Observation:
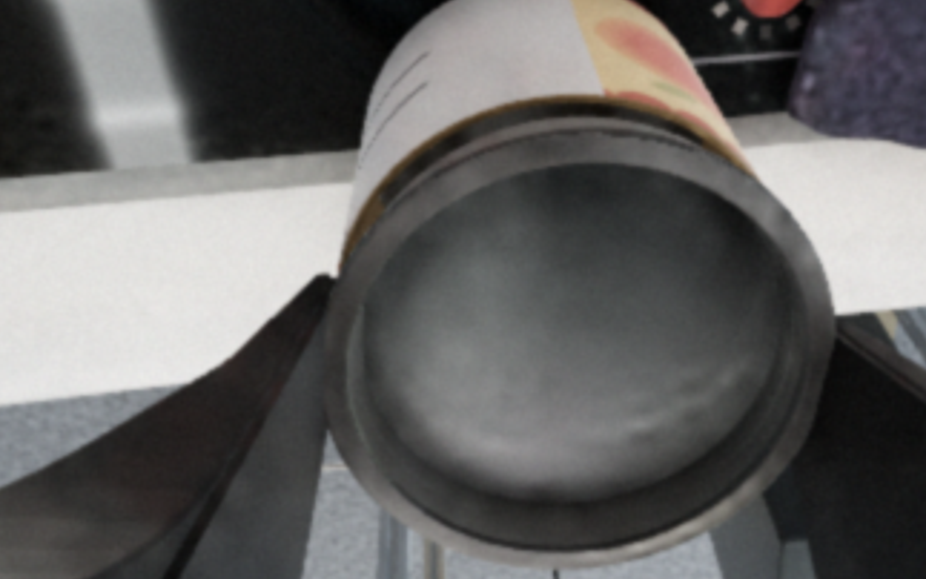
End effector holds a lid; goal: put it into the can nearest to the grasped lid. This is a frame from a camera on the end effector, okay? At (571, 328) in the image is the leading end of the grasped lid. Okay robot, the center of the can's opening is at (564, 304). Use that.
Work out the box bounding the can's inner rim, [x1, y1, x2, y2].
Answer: [345, 102, 778, 463]
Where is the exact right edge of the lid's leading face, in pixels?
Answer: (790, 284)
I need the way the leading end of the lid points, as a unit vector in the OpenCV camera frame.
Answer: [-0.09, -0.50, 0.86]
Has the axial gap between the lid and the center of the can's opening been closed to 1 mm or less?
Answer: no
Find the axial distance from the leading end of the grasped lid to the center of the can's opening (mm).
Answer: 7.1 mm
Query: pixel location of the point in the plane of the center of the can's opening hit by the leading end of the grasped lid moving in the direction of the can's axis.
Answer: (565, 299)
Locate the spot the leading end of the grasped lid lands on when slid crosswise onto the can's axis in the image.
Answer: (570, 333)
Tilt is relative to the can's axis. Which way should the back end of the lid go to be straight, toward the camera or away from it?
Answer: Away from the camera, by 5°.
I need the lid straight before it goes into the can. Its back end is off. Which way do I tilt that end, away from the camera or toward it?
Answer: Away from the camera.
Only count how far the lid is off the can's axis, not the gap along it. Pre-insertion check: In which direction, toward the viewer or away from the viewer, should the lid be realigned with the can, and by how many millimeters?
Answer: Away from the viewer, 0.9 mm
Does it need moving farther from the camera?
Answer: Yes.
